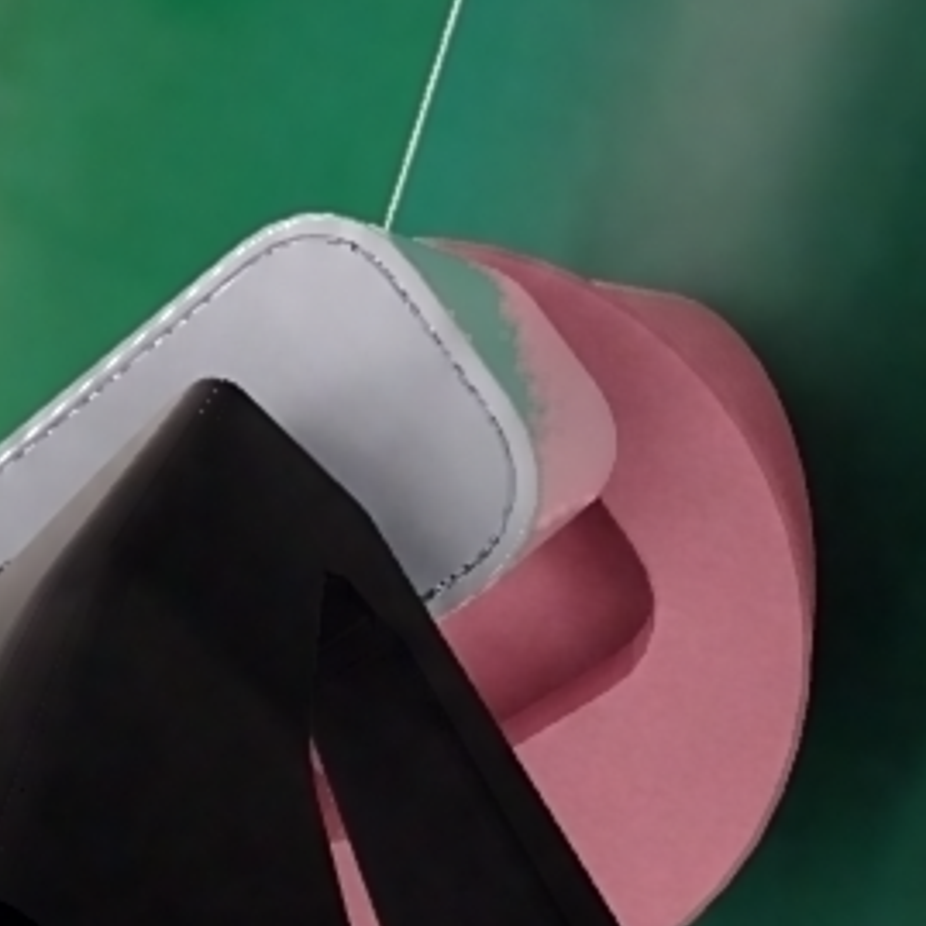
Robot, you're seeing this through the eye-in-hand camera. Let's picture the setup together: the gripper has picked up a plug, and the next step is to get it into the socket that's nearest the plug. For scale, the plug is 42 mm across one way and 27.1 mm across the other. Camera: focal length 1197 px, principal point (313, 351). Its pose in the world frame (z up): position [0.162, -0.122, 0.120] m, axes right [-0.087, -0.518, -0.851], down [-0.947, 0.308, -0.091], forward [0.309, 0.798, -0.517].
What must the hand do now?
Tilt the plug's back end 4.2 degrees right, pivoting on its leading end. Move the plug 15.5 mm down in the image. Then guide it straight in.
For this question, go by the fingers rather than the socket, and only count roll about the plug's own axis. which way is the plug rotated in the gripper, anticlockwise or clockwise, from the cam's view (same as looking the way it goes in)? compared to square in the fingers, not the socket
anticlockwise
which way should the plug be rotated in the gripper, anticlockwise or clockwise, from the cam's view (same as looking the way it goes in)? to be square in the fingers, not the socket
clockwise
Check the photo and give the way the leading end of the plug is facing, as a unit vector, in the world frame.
[0.25, 0.57, -0.78]
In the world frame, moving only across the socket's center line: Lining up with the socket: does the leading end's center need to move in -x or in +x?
-x
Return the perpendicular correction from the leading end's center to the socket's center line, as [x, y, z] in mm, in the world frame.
[-14.8, 4.5, -1.0]
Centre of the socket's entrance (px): (399, 619)
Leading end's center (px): (393, 468)
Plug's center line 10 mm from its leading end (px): (362, 477)
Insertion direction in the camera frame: [0.28, 0.03, 0.96]
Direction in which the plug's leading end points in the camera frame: [0.35, 0.01, 0.94]
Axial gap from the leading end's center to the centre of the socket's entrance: 3.5 mm
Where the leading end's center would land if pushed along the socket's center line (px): (400, 466)
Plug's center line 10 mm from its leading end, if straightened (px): (370, 475)
